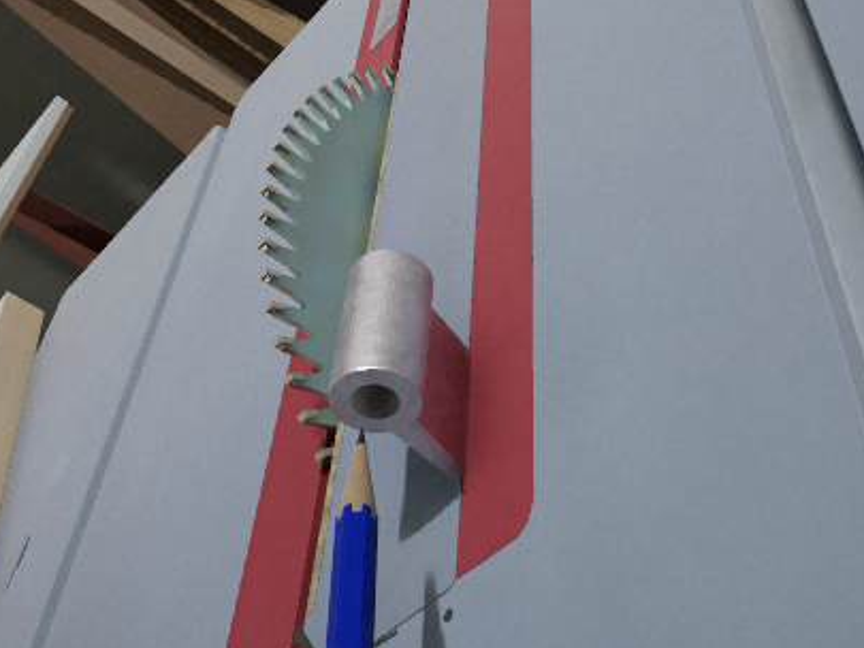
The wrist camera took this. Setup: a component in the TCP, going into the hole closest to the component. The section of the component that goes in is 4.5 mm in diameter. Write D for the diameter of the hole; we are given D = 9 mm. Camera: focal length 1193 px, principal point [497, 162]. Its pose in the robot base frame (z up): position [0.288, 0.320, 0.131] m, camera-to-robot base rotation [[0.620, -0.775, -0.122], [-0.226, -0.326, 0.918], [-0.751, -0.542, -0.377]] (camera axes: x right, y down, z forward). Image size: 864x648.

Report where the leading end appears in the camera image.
[362, 428]
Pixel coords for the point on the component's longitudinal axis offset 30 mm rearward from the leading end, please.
[354, 569]
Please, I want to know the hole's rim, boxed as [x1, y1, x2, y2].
[350, 384, 400, 419]
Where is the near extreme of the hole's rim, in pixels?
[377, 384]
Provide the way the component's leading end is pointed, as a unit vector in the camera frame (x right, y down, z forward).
[-0.06, -0.51, 0.86]
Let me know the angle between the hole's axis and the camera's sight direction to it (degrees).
48°
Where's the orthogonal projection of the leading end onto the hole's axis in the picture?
[369, 445]
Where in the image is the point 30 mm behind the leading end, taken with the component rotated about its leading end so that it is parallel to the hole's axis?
[340, 581]
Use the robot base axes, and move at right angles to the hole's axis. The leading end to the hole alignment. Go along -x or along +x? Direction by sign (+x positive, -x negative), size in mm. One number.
-2
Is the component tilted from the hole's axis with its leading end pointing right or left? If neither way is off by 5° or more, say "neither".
neither
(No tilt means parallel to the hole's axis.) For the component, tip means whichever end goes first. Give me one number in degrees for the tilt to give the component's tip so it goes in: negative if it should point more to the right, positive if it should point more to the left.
-3°
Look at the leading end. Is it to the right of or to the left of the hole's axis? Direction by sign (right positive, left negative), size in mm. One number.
-2
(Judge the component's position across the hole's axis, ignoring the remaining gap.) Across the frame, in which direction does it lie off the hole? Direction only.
left
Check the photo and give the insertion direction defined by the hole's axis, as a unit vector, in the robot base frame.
[0.36, 0.93, 0.00]
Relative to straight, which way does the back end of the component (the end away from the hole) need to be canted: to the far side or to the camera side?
Far side
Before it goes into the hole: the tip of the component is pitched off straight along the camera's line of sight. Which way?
Away from the lens
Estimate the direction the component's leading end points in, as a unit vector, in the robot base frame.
[0.26, 0.97, 0.00]
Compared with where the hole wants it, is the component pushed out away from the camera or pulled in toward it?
Pulled in
